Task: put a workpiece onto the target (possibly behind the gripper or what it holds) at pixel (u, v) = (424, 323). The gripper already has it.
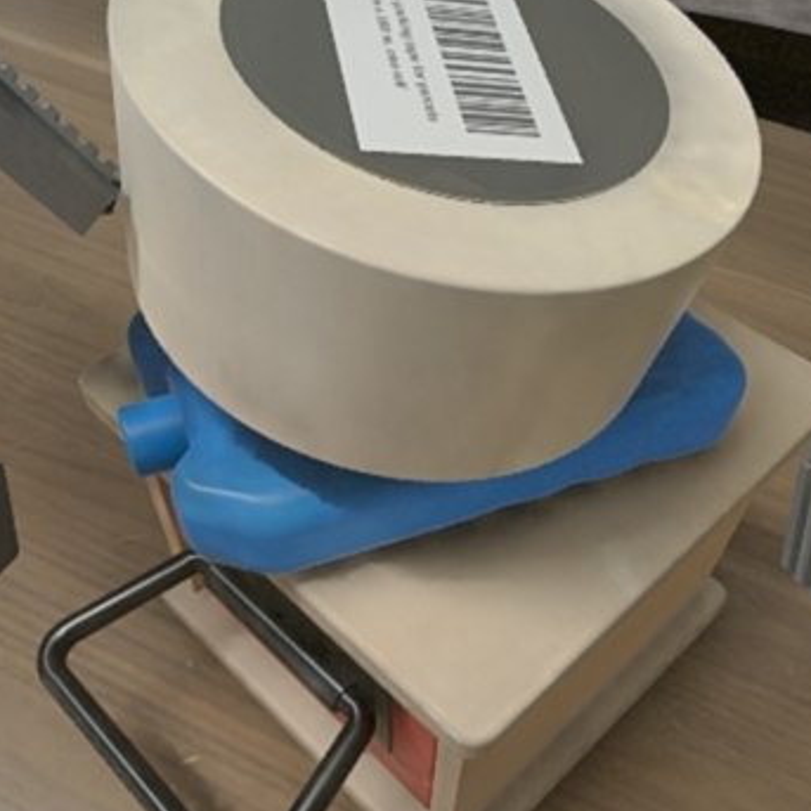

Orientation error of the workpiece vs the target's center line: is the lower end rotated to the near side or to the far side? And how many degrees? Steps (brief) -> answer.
If it were straight, the workpiece would be seen about 53° from end-on
It's seen about 50° from end-on
Its top leans 53 - 50 = 3° to the near side, so its lower end points to the far side
=> far side, 3°

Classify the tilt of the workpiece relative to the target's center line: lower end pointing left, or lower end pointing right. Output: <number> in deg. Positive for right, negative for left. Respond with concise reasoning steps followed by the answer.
Lower end at (400, 264)
30 mm back along its center line: (429, 143)
If it were straight, that would be at (402, 135)
The difference has a component of 28.0 px right
At about 5.12 px/mm, that's 28.0 / 5.12 = 5.5 mm
Its top leans asin(5.5 / 30) = 11° that way, so its lower end points left
=> -11
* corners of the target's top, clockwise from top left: (123, 285), (590, 181), (749, 365), (194, 522)
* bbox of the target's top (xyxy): [123, 181, 749, 522]
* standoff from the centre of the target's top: 15.1 mm
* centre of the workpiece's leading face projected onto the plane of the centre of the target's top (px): (399, 317)
